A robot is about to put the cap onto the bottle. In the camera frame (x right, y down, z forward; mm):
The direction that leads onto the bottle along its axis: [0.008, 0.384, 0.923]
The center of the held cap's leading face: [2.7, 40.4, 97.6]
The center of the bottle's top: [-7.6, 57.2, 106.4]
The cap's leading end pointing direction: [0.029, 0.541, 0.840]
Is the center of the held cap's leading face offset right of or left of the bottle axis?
Right

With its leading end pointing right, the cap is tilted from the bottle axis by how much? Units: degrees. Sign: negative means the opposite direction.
1

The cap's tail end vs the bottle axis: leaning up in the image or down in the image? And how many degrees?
Up, 10°

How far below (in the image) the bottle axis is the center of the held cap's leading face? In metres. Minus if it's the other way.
-0.012
